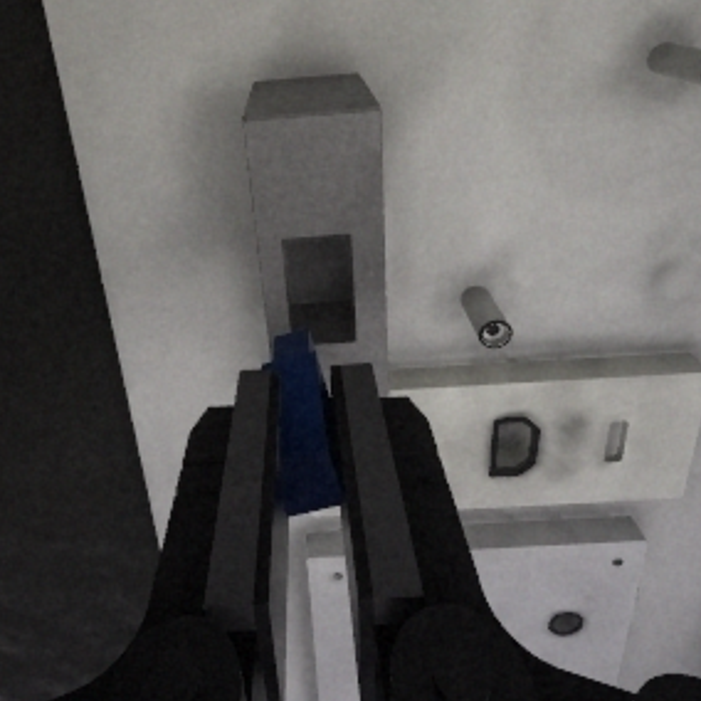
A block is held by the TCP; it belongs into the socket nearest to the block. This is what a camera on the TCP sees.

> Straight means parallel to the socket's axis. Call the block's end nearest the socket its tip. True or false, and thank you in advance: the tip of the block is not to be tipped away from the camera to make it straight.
True

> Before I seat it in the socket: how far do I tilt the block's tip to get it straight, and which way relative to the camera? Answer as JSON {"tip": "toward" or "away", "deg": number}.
{"tip": "toward", "deg": 6}

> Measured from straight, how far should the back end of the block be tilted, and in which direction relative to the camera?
6°, away from the camera

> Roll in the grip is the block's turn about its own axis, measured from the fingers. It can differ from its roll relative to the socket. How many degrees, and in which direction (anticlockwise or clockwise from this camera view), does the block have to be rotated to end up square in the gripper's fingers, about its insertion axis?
12°, clockwise

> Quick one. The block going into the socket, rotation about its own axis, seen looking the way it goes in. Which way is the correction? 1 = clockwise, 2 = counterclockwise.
1

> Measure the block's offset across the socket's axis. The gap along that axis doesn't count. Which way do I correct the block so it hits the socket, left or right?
right

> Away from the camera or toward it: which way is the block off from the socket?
away

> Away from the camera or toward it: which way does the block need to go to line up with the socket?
toward

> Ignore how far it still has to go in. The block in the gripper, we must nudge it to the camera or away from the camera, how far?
To the camera, 9.5 mm.
